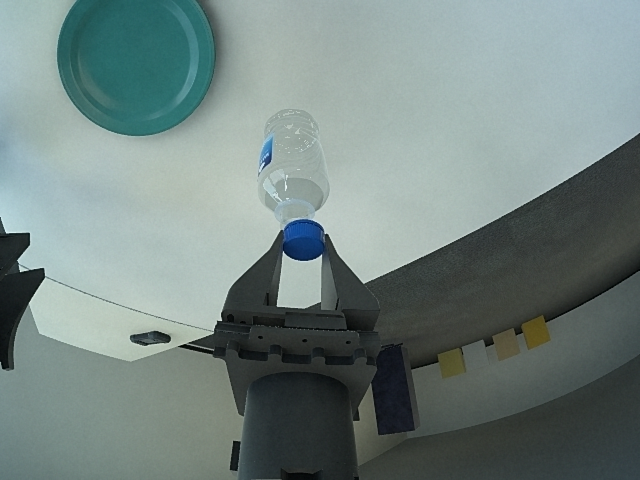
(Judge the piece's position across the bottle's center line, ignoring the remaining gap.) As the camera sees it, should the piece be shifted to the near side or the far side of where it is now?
the far side

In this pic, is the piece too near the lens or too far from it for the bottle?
Too near

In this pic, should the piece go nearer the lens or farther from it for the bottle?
Farther

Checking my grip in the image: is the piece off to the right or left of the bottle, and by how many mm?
Right, 5.8 mm

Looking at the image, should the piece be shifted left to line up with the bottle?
Yes

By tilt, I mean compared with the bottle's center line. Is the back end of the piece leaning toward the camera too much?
Yes

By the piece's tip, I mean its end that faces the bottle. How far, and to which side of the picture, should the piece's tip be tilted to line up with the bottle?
4° to the left

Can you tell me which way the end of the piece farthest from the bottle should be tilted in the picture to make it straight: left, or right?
Right

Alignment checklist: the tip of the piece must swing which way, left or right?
left
